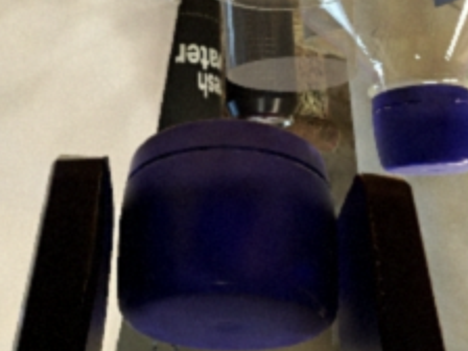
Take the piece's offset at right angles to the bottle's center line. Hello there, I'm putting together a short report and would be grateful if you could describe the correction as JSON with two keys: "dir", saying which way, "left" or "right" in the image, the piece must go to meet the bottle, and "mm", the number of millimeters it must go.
{"dir": "right", "mm": 11}

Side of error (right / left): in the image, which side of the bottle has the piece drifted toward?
Left

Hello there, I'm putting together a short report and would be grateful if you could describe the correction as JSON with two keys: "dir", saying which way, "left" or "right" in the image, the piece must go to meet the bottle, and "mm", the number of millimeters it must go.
{"dir": "right", "mm": 11}

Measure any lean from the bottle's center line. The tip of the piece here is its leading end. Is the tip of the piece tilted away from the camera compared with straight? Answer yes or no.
yes

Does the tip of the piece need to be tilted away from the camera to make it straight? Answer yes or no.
no

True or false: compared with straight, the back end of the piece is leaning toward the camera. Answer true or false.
true

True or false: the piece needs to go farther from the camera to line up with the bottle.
True

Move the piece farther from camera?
Yes

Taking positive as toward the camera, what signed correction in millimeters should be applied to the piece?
-7 mm
